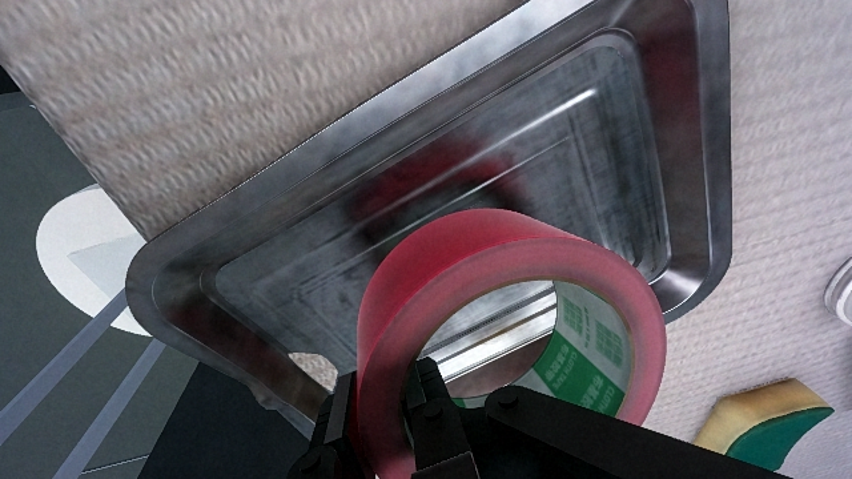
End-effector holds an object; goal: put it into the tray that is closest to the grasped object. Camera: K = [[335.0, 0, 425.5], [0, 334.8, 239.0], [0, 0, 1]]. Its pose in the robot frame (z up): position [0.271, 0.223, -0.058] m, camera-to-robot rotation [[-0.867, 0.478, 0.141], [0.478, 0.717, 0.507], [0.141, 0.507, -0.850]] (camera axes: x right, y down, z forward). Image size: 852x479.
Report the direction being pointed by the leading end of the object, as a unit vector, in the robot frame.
[0.18, 0.20, -0.96]
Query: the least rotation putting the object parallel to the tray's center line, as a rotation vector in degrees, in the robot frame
[-11, 10, 0]
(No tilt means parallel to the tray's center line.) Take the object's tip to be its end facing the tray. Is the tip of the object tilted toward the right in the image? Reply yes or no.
no
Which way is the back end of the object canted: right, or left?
It's canted right.
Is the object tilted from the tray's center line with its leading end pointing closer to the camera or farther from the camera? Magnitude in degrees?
farther, 13.1°
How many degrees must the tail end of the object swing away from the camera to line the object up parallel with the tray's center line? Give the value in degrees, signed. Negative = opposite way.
13.1
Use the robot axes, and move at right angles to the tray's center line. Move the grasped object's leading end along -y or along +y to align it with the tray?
-y
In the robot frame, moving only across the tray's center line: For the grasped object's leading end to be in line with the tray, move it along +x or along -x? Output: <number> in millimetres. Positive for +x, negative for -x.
-1.6
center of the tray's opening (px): (467, 290)
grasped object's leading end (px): (476, 323)
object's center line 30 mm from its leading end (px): (505, 366)
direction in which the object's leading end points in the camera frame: [-0.19, -0.26, 0.95]
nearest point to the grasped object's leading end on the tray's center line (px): (478, 320)
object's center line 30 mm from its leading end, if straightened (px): (499, 384)
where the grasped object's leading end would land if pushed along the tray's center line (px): (465, 293)
